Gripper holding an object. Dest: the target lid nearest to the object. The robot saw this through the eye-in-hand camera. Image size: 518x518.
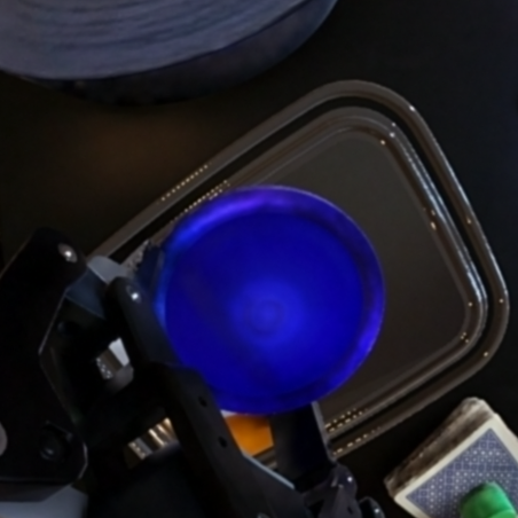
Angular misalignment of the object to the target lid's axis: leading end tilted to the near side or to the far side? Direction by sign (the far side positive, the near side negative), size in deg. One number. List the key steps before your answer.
If it were straight, the object would be seen about 18° from end-on
It's seen about 25° from end-on
Its tail end leans 25 - 18 = 7° to the far side, so its leading end points to the near side
So: -7
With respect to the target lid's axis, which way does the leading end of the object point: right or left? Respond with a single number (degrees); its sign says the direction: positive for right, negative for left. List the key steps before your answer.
Leading end at x=264, y=308
10 mm back along its center line: x=269, y=320
If it were straight, that would be at x=265, y=317
The difference has a component of 3.0 px right
At about 2.94 px/mm, that's 3.0 / 2.94 = 1.0 mm
Its tail end leans asin(1.0 / 10) = 6° that way, so its leading end points left
So: -6
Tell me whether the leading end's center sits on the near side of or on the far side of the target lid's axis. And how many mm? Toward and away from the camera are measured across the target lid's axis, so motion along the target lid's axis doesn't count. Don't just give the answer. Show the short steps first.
Leading end at x=264, y=308, target lid at x=281, y=327
Gap along the axis ≈ 11.7 mm
Pushed straight on, it lands at x=264, y=299
Its miss has a component of 30.4 px to the near side
Scale that way ≈ 2.41 px/mm
Offset = 30.4 / 2.41 = 12.6 mm
So: Near side, 12.6 mm
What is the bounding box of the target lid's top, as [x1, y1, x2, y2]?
[66, 109, 483, 488]
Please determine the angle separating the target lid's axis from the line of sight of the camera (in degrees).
21°
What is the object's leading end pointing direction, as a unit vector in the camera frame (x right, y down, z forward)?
[-0.06, -0.42, 0.91]
